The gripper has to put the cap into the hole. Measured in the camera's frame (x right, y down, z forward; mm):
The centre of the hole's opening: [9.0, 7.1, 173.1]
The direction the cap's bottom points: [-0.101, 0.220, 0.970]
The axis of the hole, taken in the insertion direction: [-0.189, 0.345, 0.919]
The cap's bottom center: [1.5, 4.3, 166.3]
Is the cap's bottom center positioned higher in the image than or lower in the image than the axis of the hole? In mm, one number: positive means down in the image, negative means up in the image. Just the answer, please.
0
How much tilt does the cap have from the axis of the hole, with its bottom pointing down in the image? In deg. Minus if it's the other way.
-8
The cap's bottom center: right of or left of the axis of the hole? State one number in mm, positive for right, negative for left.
-9
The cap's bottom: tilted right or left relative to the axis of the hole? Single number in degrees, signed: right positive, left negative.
+5
